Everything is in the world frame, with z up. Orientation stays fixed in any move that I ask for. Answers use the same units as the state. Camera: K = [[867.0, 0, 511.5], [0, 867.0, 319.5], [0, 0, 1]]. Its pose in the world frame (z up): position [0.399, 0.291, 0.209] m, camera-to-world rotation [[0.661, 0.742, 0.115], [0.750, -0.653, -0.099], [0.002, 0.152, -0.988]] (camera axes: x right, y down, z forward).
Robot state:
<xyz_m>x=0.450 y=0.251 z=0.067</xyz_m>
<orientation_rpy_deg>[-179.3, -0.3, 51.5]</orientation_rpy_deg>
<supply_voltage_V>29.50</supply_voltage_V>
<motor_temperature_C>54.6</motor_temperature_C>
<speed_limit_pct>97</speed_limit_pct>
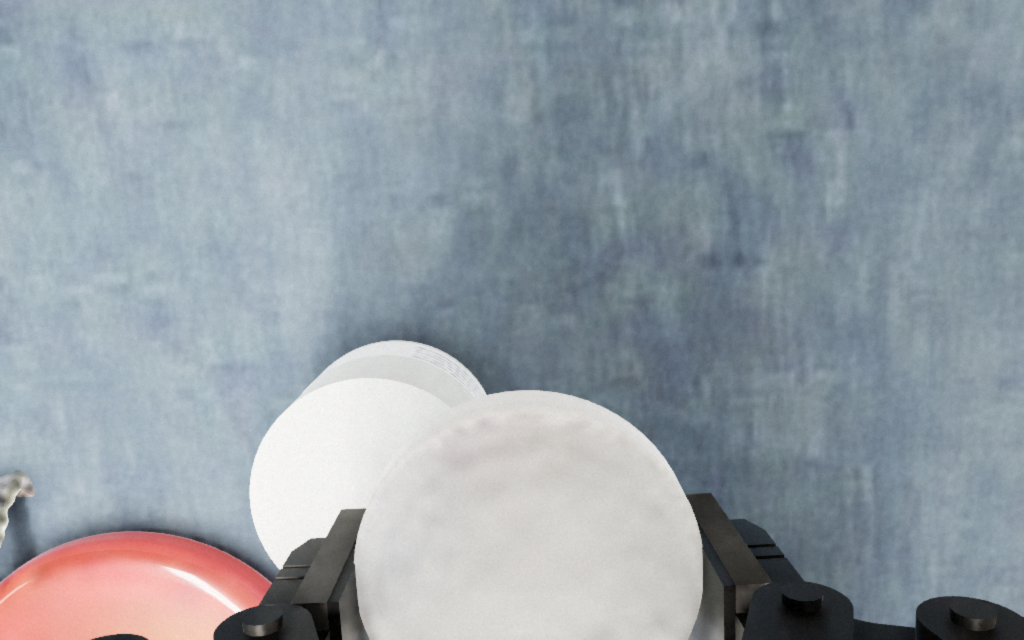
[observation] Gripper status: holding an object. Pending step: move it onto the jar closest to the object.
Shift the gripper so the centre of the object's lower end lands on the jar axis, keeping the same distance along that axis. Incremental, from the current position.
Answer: x=-0.017 y=-0.025 z=0.000

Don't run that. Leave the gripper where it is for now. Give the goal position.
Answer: x=0.450 y=0.251 z=0.067
